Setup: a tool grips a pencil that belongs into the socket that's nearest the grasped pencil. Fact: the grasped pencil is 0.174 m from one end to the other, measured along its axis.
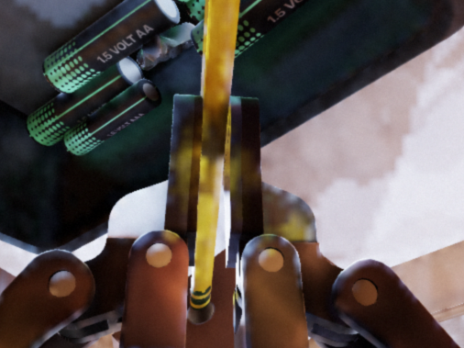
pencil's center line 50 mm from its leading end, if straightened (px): (205, 217)
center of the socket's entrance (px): (200, 311)
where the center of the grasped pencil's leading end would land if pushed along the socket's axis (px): (200, 307)
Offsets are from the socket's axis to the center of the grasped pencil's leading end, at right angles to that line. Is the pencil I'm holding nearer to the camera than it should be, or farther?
It's farther than it should be.
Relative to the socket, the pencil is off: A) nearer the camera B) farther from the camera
B
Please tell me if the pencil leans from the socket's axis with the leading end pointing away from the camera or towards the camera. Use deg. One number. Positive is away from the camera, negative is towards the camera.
2.6
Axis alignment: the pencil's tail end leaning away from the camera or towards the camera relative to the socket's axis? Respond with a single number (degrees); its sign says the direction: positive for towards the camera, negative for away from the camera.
2.6
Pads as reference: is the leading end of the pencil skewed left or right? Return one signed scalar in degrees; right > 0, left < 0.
-0.1
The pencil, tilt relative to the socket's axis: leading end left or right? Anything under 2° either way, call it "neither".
neither
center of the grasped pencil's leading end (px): (200, 303)
